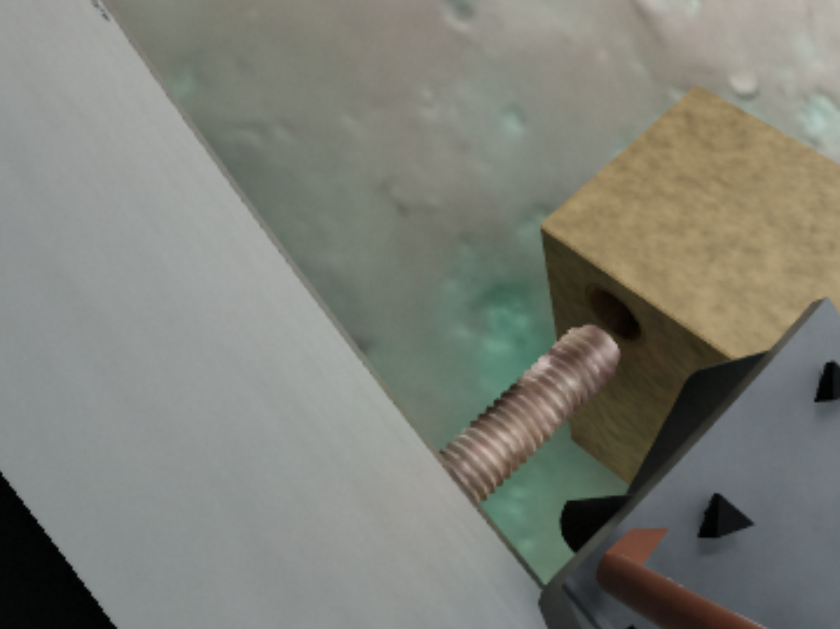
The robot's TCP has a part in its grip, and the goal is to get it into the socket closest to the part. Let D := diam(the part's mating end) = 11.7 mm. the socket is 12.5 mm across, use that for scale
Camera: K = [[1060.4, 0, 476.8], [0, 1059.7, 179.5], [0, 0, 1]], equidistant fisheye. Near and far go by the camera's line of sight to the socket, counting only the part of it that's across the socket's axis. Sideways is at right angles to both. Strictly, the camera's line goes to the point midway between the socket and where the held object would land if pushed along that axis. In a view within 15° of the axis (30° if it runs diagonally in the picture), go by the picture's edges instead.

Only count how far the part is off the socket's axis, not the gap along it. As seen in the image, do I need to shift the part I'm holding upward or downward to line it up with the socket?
upward

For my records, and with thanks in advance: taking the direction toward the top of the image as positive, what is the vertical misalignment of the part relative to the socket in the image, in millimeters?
-2 mm

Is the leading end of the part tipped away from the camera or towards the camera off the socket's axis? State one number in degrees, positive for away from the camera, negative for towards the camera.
3.1

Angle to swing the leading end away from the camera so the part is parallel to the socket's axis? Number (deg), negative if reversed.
-3.1

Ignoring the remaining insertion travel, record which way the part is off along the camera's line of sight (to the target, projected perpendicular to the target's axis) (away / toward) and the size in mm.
Away, 2 mm

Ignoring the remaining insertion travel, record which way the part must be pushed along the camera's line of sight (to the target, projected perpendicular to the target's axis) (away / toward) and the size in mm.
Toward, 2 mm
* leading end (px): (601, 343)
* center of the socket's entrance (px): (614, 315)
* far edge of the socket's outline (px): (605, 324)
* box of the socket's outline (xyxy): [589, 288, 641, 341]
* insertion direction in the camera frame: [0.71, -0.59, 0.38]
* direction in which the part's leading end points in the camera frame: [0.70, -0.57, 0.43]
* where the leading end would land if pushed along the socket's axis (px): (618, 326)
